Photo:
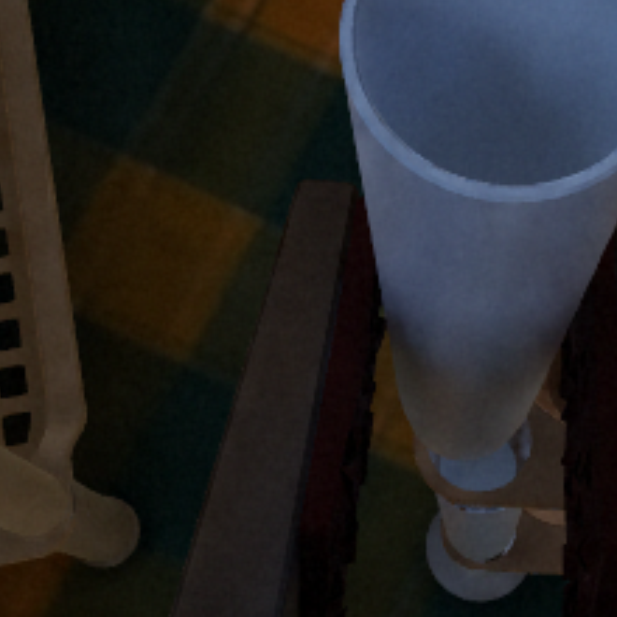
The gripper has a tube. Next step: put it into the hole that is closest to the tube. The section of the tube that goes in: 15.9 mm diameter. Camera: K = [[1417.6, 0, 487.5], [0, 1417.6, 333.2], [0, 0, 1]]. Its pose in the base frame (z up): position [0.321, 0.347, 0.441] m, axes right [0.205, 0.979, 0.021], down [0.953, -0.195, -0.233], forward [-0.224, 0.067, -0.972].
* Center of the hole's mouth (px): (479, 439)
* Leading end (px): (463, 405)
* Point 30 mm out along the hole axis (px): (482, 403)
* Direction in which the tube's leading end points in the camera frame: [-0.04, 0.21, 0.98]
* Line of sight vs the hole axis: 9 degrees
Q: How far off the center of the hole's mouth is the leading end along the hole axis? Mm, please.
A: Can't tell exactly when looking along the axis: about 19 to 42 mm. A side view would settle it.
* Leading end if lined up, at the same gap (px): (482, 401)
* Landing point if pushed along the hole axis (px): (463, 442)
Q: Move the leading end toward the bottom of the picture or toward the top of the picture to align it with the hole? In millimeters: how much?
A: 0.5 mm up
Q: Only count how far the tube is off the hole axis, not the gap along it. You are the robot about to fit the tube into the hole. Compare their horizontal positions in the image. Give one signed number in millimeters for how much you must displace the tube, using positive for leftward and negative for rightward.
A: -2.6 mm
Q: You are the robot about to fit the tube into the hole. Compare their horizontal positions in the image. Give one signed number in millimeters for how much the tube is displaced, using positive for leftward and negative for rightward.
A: +2.6 mm
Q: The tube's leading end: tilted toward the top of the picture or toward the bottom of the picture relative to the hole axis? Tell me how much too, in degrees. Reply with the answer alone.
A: 1 degree up
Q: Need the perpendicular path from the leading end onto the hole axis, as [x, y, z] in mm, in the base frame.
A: [0.0, 2.6, 0.0]
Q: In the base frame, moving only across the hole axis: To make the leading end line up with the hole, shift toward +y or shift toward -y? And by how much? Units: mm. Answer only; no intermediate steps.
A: 2.6 mm +y
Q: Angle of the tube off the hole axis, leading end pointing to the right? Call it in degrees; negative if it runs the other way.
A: -1
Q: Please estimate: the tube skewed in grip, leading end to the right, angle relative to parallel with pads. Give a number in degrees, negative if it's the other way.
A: 0
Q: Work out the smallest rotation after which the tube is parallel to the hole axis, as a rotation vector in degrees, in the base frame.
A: [1, -2, 0]
